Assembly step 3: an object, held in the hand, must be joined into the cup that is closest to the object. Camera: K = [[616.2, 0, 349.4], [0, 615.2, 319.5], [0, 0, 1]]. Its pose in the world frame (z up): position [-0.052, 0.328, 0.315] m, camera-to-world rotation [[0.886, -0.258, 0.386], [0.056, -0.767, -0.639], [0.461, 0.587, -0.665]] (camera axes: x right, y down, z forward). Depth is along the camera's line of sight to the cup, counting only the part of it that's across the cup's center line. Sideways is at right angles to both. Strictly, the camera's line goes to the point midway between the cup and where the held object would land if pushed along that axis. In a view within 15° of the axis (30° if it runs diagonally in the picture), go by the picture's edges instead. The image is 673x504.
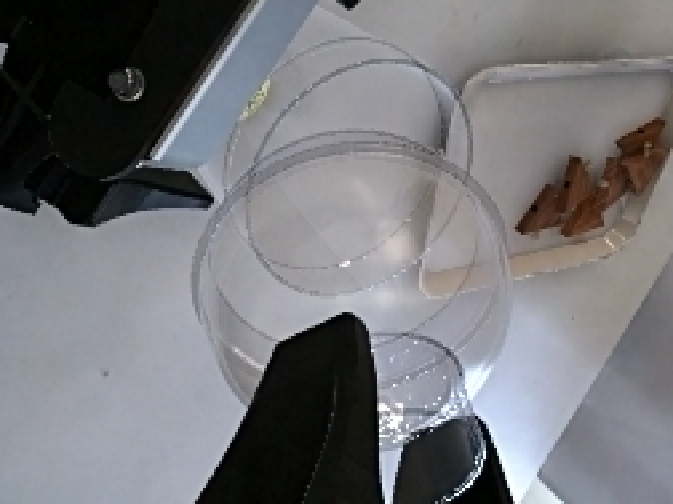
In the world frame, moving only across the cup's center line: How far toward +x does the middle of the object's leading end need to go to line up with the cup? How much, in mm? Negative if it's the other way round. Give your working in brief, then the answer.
Move to the right ≈ 18.5 mm, along [0.76, 0.65, 0.00]
Move away from the viewer ≈ 11.3 mm, along [0.65, -0.76, 0.00]
x: 18.5 × 0.76 + 11.3 × 0.65 = 21.4 mm
=> 21.4
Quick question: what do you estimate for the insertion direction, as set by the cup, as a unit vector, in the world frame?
[0.00, 0.00, -1.00]
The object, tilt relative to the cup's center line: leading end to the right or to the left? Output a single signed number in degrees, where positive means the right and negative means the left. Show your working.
Leading end at (346,256)
50 mm back along its center line: (373,383)
If it were straight, that would be at (442,365)
The difference has a component of 60.1 px to the left
At about 4.22 px/mm, that's 60.1 / 4.22 = 14.2 mm
Its rear end leans asin(14.2 / 50) = 16° that way, so its leading end points to the right
=> 16
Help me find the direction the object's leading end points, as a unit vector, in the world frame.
[0.34, 0.04, -0.94]
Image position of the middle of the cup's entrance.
(367,191)
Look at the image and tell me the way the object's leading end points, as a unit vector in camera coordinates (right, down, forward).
[-0.13, -0.67, 0.73]
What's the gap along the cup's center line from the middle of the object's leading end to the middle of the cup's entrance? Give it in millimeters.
27.2 mm
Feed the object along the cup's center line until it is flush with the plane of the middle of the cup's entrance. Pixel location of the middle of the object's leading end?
(308,212)
